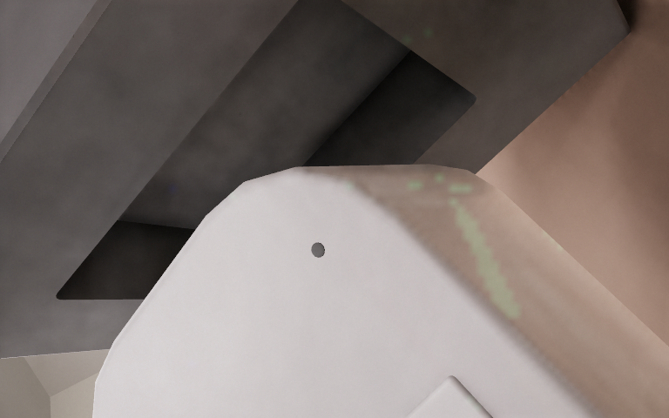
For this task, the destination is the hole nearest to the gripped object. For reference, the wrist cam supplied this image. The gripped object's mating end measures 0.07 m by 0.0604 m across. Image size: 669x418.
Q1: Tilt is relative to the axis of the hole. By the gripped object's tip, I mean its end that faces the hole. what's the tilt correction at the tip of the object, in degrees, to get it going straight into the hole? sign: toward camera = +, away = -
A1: -9°
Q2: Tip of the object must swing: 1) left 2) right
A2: 2
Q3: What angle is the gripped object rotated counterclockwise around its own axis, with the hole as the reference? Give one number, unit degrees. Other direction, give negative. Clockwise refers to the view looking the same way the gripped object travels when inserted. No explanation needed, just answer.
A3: +2
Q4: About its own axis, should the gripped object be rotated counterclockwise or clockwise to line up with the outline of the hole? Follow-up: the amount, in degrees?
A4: 2 deg clockwise
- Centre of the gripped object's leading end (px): (263,254)
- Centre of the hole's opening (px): (287,189)
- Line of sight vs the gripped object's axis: 72 deg
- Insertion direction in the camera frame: [-0.50, -0.74, 0.44]
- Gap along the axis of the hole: 9.3 mm
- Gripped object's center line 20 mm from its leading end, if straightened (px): (313,342)
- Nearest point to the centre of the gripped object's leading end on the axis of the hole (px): (310,224)
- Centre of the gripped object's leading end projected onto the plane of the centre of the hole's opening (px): (241,218)
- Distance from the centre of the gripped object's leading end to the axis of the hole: 10.8 mm
